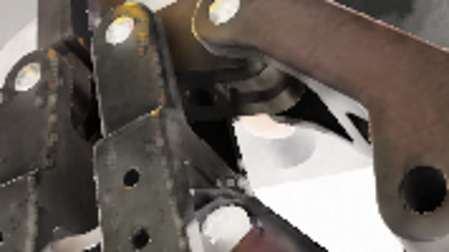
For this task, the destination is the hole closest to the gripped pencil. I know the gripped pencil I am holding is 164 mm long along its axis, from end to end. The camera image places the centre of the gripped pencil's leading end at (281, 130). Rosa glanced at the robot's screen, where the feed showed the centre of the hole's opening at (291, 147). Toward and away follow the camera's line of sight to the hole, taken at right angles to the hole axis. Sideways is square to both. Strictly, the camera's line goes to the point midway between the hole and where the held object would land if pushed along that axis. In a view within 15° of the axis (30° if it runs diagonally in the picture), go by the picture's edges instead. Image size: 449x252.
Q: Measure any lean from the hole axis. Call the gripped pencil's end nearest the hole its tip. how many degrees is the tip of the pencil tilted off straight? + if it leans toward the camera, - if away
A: -7.5°
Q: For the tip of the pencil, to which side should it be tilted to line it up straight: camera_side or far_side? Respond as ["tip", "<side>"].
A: ["tip", "camera_side"]
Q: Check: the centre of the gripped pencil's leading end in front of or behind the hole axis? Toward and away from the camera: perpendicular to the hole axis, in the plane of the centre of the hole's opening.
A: Behind
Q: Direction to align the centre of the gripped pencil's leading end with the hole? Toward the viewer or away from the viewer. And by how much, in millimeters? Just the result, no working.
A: Toward, 2.4 mm
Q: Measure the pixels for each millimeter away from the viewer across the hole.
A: 2.8
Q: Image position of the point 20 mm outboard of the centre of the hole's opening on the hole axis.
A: (258, 104)
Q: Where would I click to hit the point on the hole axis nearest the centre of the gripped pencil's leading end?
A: (283, 136)
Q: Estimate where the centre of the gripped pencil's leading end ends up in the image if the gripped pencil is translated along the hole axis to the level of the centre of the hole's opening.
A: (289, 140)
